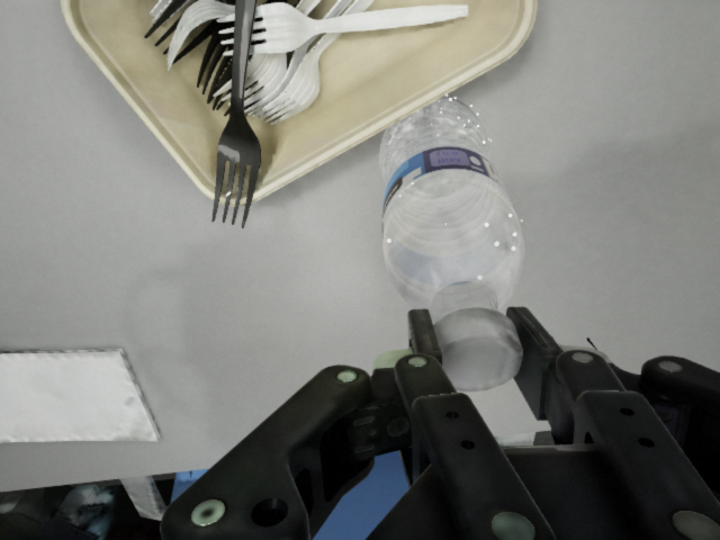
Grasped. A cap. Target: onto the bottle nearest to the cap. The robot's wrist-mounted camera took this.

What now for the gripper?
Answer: Tilt the cap's back end 7.5° towards the camera, pivoting on its leading end. Move the cap 2.0 mm away from the camera. Then slide it straight on.
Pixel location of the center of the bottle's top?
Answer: x=467, y=324
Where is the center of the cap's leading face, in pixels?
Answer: x=470, y=337
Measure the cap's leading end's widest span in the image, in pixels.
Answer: 90 px
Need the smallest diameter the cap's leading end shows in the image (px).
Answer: 58 px
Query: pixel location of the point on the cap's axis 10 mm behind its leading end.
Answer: x=476, y=360
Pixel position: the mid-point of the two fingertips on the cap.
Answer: x=466, y=333
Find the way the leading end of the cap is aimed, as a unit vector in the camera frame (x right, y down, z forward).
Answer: [0.00, -0.65, 0.76]
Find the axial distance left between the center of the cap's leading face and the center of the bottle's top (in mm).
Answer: 9.1 mm
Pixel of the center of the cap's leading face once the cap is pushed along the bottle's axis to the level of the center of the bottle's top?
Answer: x=467, y=319
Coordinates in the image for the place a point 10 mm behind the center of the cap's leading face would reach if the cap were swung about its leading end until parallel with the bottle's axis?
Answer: x=474, y=358
